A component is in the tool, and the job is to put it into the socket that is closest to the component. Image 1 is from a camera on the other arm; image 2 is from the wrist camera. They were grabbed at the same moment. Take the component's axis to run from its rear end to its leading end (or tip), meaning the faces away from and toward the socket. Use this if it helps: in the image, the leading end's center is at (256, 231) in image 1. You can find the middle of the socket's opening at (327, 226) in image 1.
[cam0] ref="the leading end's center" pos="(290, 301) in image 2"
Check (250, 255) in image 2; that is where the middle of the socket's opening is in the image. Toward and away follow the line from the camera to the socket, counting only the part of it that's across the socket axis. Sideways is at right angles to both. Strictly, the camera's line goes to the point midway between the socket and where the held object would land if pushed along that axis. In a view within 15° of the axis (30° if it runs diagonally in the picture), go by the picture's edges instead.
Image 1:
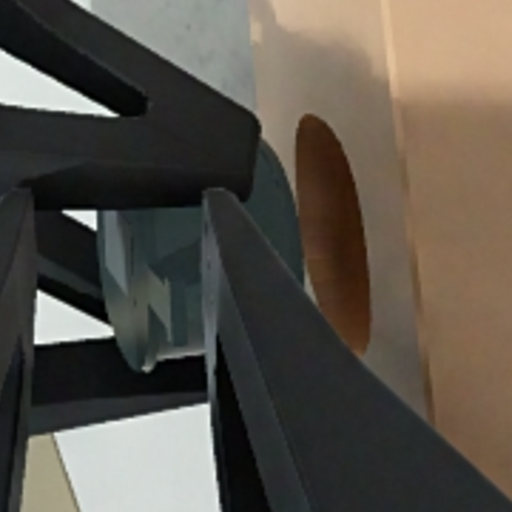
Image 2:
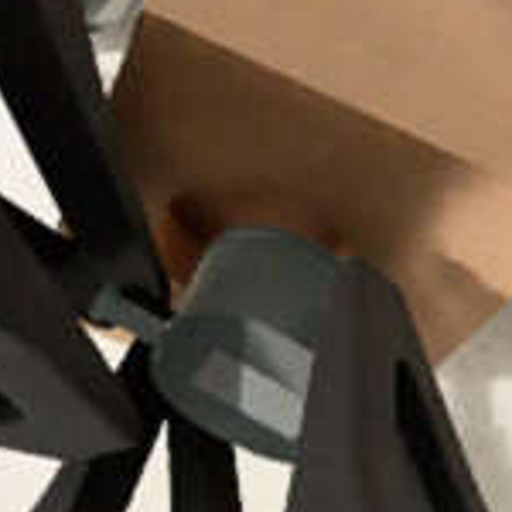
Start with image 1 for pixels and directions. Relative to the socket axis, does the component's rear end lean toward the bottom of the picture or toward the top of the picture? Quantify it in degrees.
Down, 1 deg
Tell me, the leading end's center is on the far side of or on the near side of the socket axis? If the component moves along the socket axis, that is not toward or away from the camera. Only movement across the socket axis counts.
Far side
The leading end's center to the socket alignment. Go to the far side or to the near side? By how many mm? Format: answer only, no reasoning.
Near side, 8 mm
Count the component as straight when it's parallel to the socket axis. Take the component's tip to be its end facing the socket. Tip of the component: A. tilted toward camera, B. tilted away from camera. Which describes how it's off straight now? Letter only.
B
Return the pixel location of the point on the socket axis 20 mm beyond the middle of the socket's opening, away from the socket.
(179, 238)
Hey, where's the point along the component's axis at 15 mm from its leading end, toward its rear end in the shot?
(155, 242)
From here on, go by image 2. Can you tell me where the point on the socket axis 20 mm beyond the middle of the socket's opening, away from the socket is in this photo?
(232, 346)
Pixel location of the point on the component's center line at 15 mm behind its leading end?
(265, 368)
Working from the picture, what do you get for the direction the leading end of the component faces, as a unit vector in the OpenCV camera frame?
[0.29, -0.64, 0.71]
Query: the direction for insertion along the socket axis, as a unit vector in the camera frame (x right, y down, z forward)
[0.13, -0.70, 0.70]
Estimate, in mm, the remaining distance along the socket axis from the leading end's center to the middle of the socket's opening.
8 mm
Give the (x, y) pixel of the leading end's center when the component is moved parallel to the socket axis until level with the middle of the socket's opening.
(295, 266)
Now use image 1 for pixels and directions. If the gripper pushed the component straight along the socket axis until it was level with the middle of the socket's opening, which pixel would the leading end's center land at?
(313, 227)
